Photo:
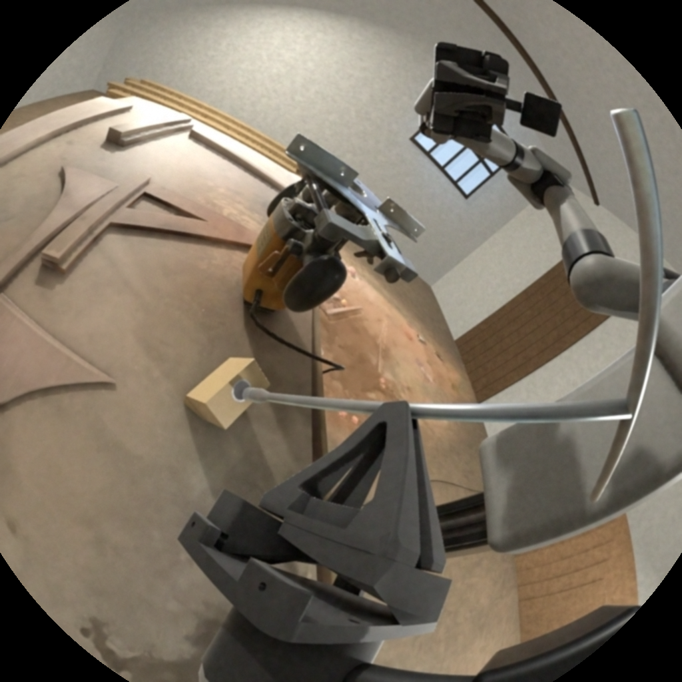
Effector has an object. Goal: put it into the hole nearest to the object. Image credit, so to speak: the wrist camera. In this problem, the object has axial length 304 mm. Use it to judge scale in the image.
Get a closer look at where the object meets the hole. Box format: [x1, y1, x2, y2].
[200, 340, 300, 440]
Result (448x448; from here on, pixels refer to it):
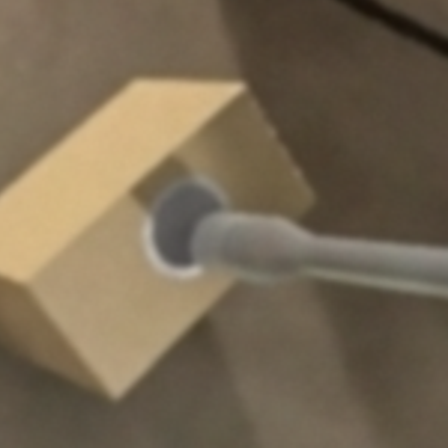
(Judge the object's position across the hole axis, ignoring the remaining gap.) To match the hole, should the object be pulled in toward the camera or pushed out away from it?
Pulled in
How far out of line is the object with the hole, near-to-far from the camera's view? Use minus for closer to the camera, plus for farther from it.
+7.2 mm
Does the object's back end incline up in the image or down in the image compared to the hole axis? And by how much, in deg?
up, 3.1°
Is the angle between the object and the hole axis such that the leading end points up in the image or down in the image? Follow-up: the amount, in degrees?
down, 3.1°
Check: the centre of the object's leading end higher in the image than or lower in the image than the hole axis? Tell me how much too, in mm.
lower, 2.3 mm
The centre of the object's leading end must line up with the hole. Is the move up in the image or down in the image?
up
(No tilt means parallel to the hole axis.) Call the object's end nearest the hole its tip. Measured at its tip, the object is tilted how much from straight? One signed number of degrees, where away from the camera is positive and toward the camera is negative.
+8.6°
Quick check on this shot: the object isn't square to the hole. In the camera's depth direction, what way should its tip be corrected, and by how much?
Toward the camera, 8.6°
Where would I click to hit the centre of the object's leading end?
x=216, y=242
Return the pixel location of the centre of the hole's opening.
x=188, y=226
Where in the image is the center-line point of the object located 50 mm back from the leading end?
x=317, y=251
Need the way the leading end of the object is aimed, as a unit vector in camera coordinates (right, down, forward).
[-0.68, 0.13, 0.72]
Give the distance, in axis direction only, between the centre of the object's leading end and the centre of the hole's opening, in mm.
2.3 mm
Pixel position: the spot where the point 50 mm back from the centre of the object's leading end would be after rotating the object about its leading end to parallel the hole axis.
x=344, y=270
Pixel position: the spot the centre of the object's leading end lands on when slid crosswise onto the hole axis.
x=193, y=227
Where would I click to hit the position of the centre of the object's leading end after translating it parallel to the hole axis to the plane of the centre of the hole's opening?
x=211, y=241
